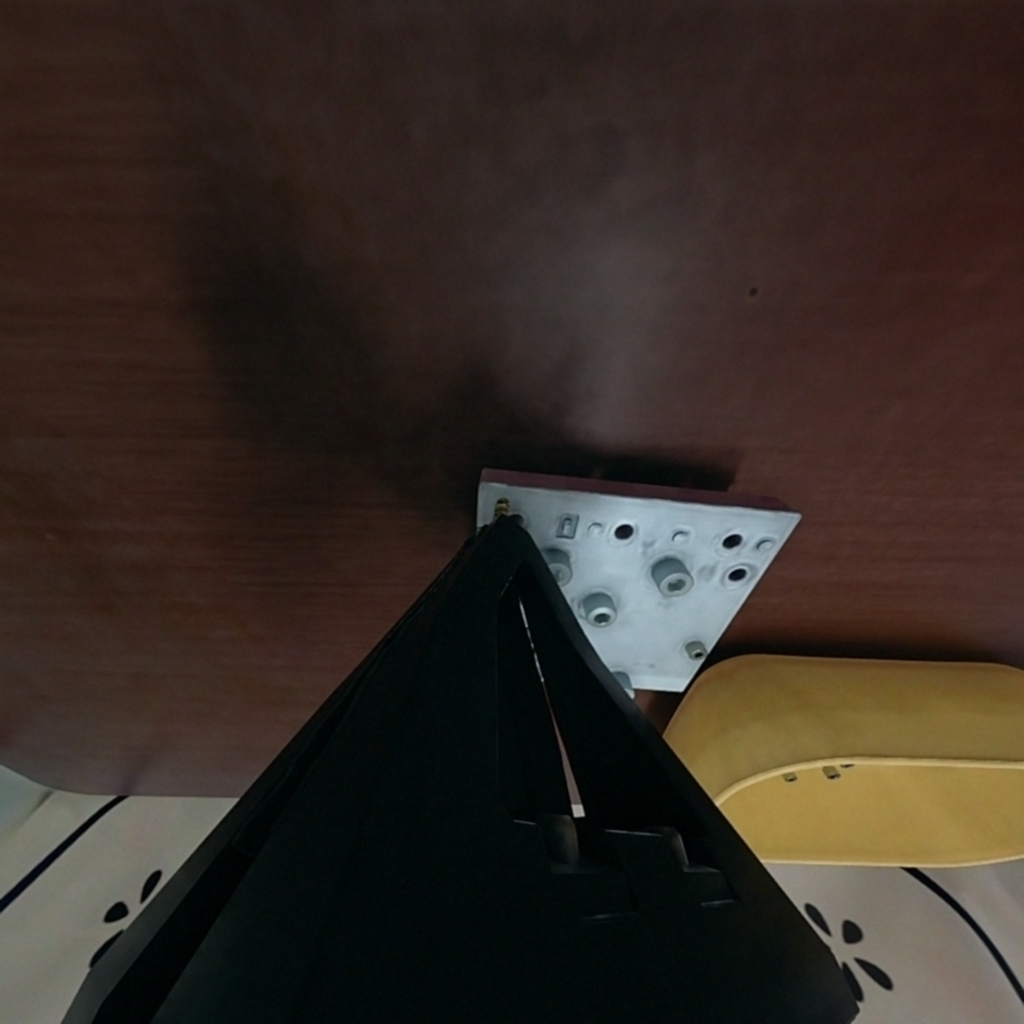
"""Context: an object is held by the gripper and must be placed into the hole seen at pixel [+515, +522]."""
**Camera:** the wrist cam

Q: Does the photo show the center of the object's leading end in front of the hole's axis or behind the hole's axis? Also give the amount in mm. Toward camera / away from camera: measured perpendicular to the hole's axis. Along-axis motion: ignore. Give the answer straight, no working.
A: in front, 8.5 mm
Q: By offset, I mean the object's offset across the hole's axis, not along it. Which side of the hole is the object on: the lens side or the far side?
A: the lens side
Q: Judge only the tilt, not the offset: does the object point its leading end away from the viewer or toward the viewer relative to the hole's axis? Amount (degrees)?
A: toward, 5°
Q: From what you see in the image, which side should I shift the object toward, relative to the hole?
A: The right
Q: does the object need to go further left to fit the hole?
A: no
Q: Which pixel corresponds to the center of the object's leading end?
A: (503, 502)
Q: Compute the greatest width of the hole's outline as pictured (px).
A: 18 px
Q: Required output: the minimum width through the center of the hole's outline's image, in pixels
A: 15 px
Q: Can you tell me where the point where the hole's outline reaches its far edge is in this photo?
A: (515, 529)
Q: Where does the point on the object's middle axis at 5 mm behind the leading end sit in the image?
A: (501, 510)
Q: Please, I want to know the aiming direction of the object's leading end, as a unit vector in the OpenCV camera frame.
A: [0.06, -0.59, 0.80]
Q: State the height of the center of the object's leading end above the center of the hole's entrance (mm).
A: 0.8 mm
